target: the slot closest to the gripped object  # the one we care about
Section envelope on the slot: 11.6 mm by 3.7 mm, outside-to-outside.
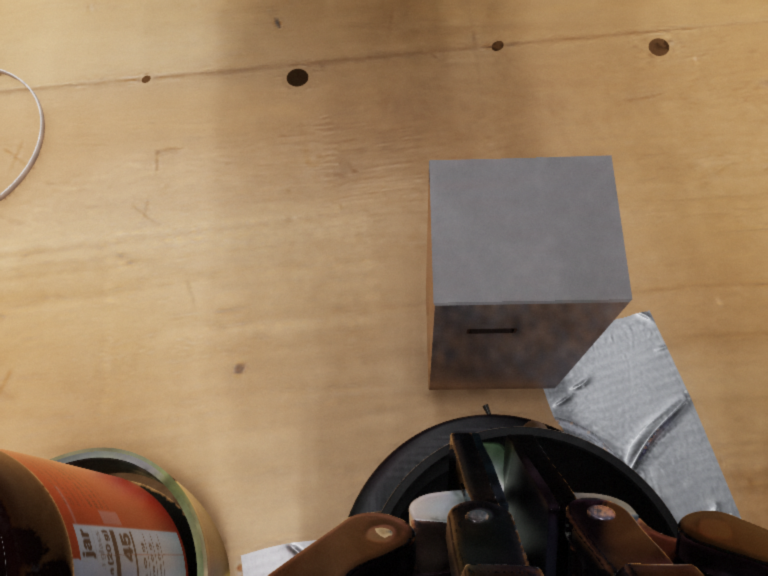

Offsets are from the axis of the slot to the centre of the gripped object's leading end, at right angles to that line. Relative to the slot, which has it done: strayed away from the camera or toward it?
away
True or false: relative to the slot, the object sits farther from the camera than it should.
True
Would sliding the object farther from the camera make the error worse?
Yes
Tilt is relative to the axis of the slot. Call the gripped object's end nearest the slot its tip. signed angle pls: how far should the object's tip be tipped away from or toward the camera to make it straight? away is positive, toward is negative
+8°
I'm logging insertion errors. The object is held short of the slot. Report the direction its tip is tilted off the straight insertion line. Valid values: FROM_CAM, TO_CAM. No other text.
TO_CAM
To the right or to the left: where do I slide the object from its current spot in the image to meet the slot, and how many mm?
To the right, 3.0 mm
